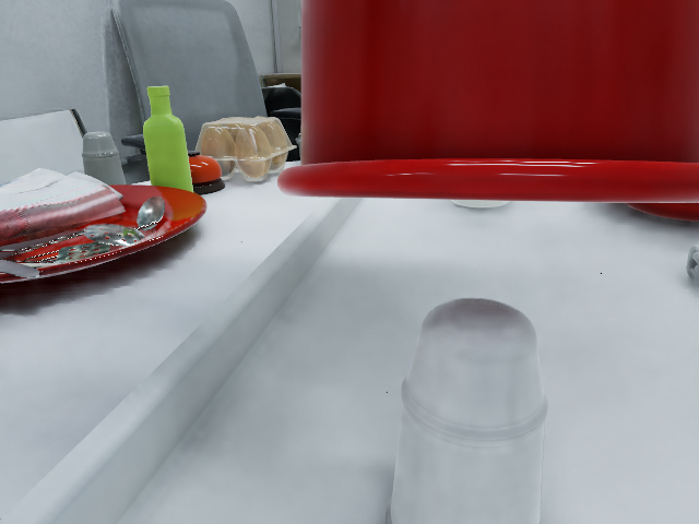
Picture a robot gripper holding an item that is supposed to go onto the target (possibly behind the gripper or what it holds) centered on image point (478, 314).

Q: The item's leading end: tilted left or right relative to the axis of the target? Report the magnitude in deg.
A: 1° right
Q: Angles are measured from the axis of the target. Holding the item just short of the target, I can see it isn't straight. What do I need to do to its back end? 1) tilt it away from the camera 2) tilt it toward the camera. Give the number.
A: 2
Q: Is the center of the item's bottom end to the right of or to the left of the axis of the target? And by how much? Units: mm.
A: 0.2 mm right
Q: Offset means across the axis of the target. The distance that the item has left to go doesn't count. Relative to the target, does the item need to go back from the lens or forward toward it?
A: Back from the lens, 3.5 mm.
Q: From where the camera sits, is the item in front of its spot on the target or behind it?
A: in front
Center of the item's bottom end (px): [487, 197]
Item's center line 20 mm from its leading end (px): [491, 103]
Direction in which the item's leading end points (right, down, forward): [-0.01, 0.99, 0.15]
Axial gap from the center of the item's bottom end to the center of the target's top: 30.7 mm
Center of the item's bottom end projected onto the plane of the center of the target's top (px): [478, 320]
